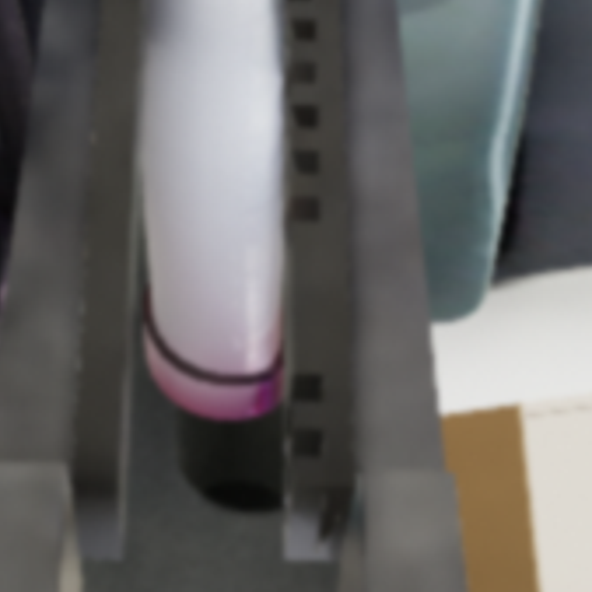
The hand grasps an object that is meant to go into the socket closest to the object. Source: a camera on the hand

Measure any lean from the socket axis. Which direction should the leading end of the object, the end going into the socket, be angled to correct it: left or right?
right
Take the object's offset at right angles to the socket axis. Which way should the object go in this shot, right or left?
It should go right.
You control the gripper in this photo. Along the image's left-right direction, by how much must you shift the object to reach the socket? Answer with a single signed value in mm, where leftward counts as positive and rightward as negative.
-2 mm
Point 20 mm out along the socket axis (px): (237, 344)
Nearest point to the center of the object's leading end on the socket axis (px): (237, 348)
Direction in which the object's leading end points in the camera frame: [0.00, 0.63, 0.77]
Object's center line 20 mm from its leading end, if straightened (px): (207, 240)
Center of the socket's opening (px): (242, 447)
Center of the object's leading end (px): (216, 360)
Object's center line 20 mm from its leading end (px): (220, 237)
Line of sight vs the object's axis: 36 degrees
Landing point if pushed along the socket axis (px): (223, 459)
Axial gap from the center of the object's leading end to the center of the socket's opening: 19 mm
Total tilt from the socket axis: 4 degrees
